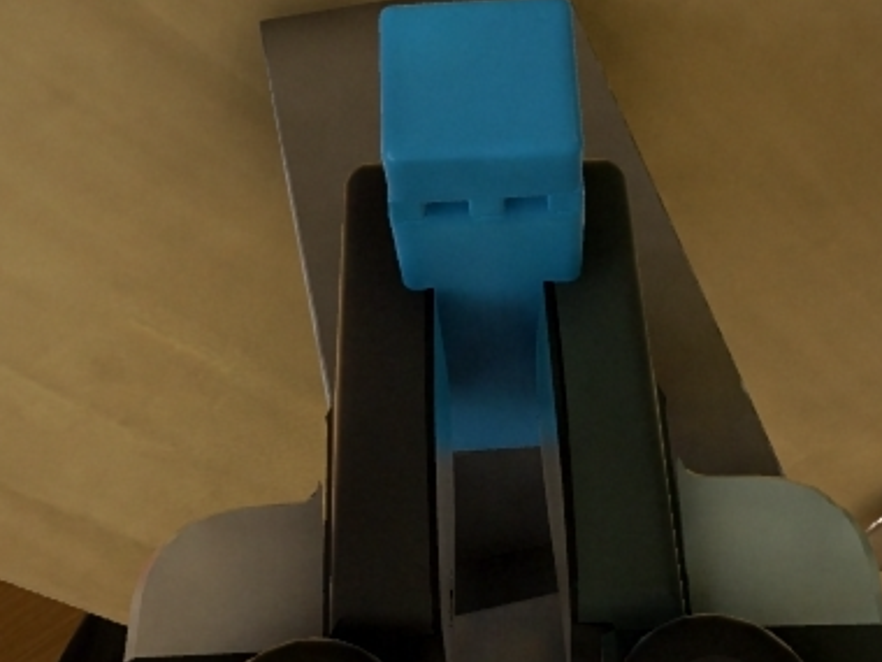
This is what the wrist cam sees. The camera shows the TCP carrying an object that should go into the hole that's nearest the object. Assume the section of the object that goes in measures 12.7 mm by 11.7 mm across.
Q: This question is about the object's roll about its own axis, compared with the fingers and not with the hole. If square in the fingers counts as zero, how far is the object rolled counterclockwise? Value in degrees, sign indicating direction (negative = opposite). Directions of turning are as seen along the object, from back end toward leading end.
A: 1
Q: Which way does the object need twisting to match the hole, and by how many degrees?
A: Counterclockwise, 10°
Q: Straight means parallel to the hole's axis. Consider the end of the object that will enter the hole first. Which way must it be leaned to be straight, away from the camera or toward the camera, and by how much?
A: Toward the camera, 19°
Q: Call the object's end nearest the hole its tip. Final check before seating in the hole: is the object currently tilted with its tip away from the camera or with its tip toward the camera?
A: It is tilted with its tip 19° away from the camera.
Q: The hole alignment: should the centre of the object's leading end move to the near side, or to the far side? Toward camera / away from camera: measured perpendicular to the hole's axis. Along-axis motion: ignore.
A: near side
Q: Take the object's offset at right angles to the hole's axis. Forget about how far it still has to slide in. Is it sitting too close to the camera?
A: No
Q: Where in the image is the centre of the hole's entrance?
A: (509, 521)
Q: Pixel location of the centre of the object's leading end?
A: (501, 394)
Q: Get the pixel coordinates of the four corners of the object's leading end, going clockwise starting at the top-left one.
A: (434, 342), (562, 334), (571, 448), (439, 456)
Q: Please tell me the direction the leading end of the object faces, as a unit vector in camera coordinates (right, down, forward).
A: [0.02, 0.47, 0.88]
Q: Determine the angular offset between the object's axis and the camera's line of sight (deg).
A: 18
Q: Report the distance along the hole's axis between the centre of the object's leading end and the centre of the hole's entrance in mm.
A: 3.3 mm
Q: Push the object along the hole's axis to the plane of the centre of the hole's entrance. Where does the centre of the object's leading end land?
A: (502, 414)
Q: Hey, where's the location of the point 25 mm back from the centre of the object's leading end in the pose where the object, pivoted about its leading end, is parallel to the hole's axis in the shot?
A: (495, 215)
